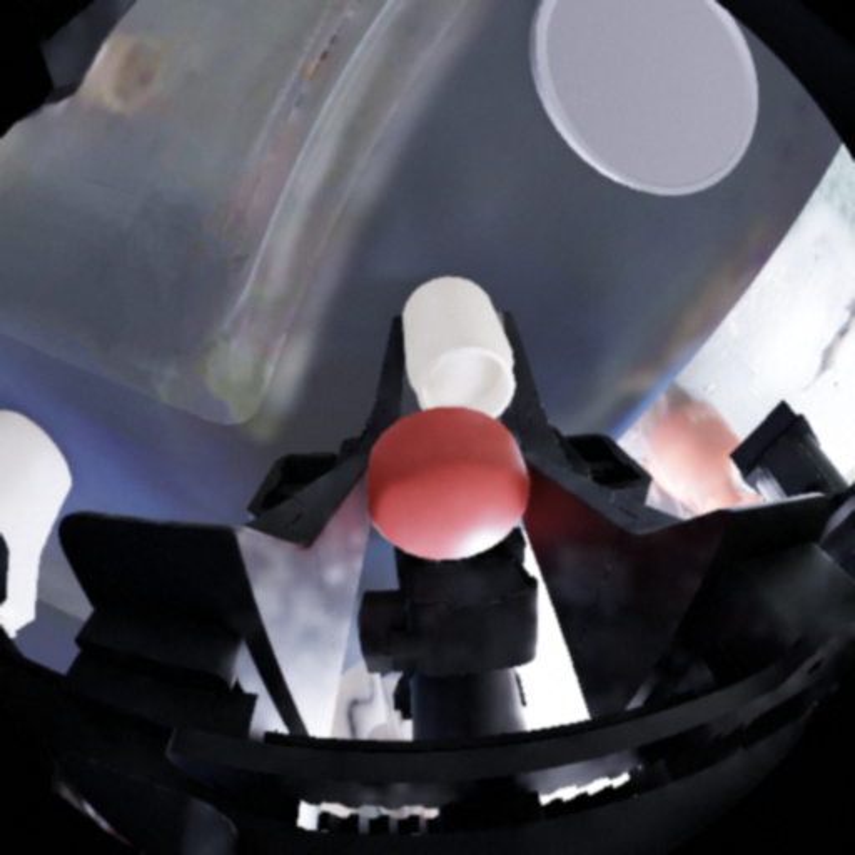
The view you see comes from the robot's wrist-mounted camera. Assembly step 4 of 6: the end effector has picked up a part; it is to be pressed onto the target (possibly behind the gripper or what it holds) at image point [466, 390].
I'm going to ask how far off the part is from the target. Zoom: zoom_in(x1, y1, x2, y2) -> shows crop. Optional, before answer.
zoom_in(210, 250, 510, 550)
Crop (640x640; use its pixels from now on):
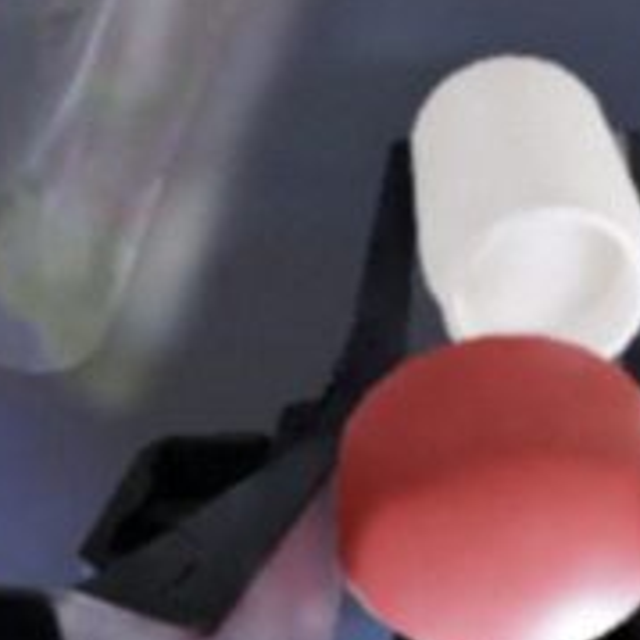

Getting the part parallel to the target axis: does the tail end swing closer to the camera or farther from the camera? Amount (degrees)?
farther, 6 deg

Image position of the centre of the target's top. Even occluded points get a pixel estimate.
[548, 300]

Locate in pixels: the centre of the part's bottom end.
[501, 473]

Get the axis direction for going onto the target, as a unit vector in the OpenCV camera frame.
[-0.06, -0.65, 0.76]

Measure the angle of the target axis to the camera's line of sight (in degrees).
36 deg

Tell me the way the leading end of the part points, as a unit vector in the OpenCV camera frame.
[-0.06, -0.57, 0.82]

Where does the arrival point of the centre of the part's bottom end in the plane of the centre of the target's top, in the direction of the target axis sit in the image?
[479, 305]

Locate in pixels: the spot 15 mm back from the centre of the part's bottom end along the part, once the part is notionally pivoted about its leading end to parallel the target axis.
[513, 567]

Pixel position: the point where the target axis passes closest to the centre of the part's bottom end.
[587, 466]
